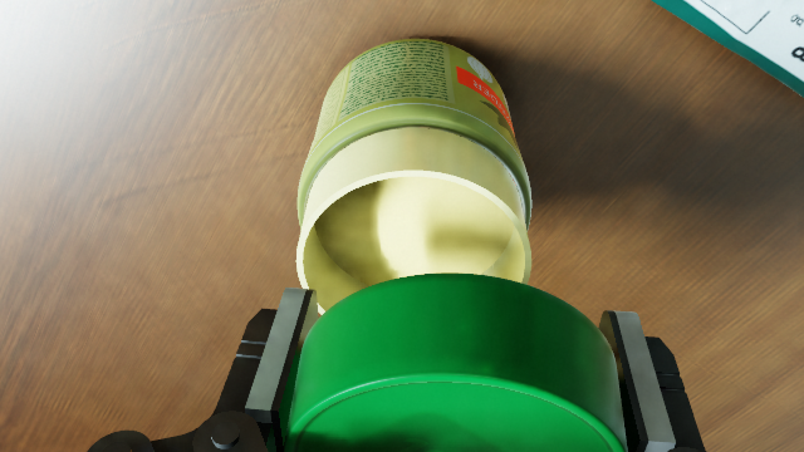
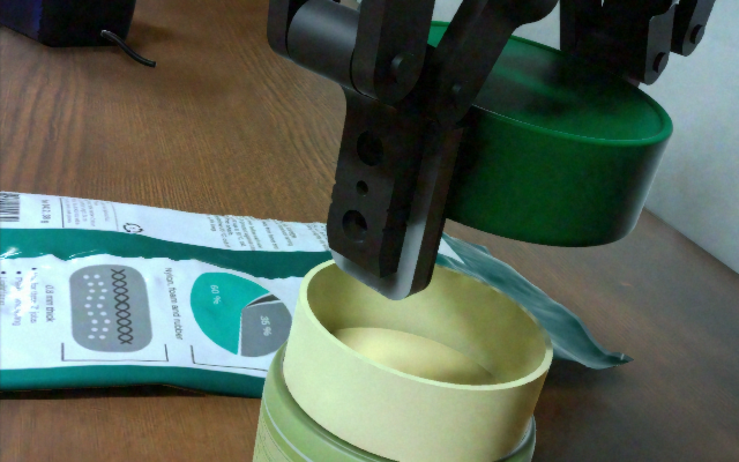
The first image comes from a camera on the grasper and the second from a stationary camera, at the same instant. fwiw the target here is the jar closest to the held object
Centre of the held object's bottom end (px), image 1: (455, 381)
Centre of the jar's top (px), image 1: (413, 269)
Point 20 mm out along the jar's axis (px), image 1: (413, 324)
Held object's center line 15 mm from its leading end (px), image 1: (453, 442)
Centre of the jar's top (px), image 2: (426, 314)
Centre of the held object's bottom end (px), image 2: (491, 166)
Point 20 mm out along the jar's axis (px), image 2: (448, 238)
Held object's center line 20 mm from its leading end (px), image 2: (520, 85)
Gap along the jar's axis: 36.7 mm
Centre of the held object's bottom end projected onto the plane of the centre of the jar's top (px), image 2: (450, 305)
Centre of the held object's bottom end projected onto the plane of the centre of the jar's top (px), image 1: (449, 271)
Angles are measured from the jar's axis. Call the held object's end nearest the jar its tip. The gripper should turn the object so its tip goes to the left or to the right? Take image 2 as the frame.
So the tip goes to the right.
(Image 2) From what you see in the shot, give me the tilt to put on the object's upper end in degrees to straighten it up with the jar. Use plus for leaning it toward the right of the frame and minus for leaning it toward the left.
-3°
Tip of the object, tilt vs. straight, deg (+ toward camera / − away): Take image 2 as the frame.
-5°
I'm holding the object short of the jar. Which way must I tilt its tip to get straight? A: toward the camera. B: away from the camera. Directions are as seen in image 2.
A
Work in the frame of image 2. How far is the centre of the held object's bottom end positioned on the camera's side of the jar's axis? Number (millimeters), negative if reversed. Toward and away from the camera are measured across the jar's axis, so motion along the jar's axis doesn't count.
-8.0
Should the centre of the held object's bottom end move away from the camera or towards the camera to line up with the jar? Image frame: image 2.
Towards
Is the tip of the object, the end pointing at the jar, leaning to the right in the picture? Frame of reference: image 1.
Yes
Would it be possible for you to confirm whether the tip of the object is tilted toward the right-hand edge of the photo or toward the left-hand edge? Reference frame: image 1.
It is tilted toward the right-hand edge.
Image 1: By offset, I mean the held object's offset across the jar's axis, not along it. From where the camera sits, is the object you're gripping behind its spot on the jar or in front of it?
Behind
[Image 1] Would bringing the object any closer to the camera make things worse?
No
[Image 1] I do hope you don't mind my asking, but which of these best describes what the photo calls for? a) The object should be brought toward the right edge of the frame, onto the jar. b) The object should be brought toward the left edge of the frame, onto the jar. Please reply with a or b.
b
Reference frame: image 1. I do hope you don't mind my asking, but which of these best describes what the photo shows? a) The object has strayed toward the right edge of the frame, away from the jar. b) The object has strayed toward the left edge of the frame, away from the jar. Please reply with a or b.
a
